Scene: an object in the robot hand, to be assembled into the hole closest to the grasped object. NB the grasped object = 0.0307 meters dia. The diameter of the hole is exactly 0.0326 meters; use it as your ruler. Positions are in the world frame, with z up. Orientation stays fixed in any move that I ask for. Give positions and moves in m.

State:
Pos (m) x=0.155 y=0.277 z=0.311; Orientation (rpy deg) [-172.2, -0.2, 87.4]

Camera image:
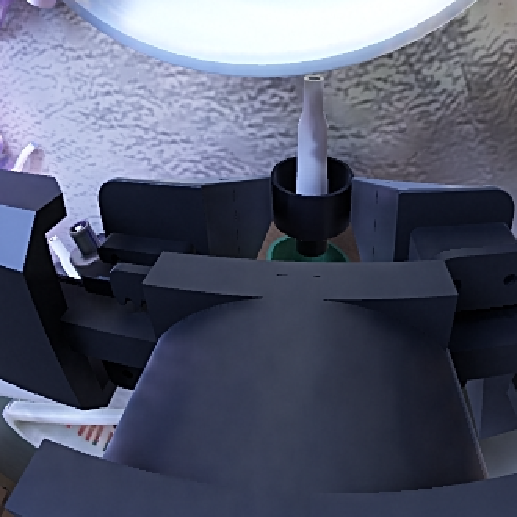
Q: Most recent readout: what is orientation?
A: [-172.2, -0.2, 87.4]
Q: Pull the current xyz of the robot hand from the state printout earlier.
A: x=0.155 y=0.277 z=0.311
